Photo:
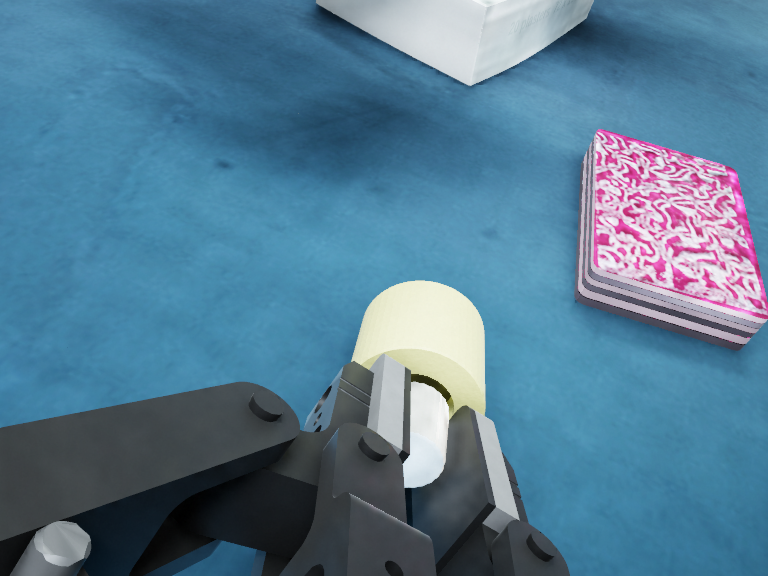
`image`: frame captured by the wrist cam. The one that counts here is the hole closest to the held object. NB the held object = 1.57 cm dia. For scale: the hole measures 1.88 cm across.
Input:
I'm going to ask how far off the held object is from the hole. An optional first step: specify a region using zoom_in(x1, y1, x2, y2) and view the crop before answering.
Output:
zoom_in(320, 300, 510, 490)
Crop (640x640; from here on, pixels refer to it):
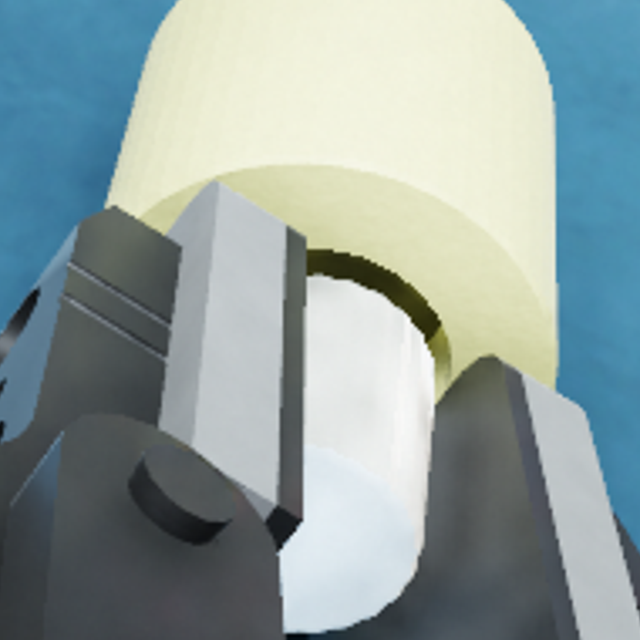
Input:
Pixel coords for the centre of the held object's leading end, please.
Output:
(315, 369)
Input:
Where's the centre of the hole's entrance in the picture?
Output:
(313, 360)
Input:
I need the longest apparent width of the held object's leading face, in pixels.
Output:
240 px
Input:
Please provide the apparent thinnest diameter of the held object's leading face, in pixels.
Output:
188 px
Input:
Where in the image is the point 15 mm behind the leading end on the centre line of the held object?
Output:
(291, 526)
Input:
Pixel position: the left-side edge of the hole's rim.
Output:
(176, 341)
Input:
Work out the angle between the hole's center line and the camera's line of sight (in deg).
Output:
39.1°
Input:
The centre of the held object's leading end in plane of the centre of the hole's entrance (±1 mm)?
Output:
no
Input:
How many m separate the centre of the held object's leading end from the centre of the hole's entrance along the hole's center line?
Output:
0.0042 m
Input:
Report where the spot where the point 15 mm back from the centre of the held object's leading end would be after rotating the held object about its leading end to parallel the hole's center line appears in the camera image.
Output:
(294, 527)
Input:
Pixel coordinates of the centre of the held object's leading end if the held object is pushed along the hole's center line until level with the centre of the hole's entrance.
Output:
(320, 330)
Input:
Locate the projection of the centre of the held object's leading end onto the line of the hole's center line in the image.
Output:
(308, 400)
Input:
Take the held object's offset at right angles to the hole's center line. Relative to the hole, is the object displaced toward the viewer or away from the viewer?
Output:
Toward the viewer
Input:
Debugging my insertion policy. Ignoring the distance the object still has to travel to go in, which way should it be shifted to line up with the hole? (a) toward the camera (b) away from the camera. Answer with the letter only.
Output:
b
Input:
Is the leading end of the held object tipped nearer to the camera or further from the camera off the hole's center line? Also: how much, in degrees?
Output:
further, 0.2°
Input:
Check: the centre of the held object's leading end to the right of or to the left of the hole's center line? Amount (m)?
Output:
right, 0.0002 m
